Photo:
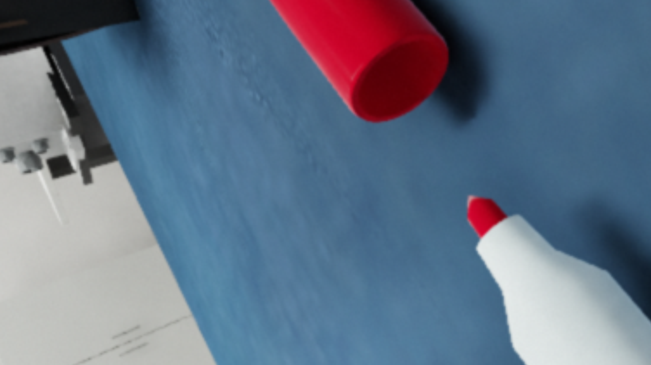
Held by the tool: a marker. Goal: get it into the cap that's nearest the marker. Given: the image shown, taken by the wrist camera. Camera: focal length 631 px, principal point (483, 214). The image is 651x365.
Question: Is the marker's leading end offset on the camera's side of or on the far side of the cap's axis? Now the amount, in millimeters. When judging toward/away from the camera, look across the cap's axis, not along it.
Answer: Camera's side, 4.3 mm
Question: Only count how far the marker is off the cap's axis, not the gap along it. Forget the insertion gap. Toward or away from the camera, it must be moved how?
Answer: Away from the camera
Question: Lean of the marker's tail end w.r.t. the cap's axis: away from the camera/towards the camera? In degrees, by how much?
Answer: 0°
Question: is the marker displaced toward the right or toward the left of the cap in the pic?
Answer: toward the left
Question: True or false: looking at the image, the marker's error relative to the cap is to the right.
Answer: False
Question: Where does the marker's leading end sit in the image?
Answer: (468, 195)
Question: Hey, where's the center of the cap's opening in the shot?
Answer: (401, 80)
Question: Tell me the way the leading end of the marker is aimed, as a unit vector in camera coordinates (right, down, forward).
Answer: [-0.59, -0.73, 0.35]
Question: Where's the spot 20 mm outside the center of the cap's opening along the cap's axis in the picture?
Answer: (481, 179)
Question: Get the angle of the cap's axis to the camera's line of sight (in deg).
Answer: 56°
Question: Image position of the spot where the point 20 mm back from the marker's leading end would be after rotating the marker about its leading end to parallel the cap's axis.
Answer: (567, 321)
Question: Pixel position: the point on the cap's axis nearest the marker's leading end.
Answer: (492, 192)
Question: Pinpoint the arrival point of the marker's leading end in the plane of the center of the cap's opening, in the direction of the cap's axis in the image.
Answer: (376, 78)
